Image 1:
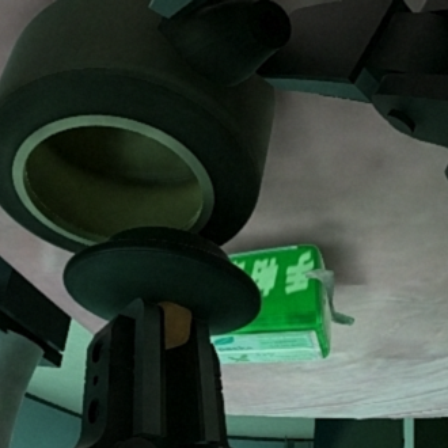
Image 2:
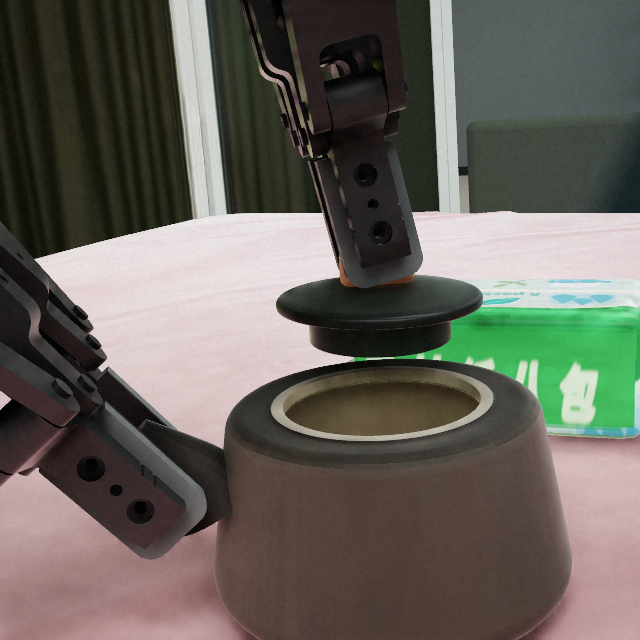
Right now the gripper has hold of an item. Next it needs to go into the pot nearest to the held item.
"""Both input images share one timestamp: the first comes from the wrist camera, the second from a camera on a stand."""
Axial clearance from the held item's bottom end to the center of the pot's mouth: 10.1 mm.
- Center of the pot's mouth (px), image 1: [110, 196]
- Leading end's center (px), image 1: [166, 264]
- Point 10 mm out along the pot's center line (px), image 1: [103, 223]
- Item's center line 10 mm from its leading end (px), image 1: [161, 292]
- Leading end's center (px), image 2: [380, 338]
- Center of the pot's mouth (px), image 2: [380, 399]
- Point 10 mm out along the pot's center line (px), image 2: [378, 364]
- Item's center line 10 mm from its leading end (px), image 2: [379, 305]
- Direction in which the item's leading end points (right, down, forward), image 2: [0.05, 0.97, 0.24]
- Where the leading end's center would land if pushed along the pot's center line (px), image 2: [382, 370]
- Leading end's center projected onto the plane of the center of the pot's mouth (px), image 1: [170, 239]

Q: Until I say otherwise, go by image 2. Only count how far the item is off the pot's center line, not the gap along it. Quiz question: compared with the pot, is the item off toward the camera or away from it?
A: Away from it

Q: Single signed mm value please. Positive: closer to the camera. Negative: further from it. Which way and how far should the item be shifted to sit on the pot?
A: 26.1

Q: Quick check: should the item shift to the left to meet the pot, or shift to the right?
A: It should shift to the left.

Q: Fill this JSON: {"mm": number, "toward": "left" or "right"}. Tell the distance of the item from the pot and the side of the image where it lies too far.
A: {"mm": 0.9, "toward": "right"}

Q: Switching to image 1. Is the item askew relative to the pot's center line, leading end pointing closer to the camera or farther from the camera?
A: Closer

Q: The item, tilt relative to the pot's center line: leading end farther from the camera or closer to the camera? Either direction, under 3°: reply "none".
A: none
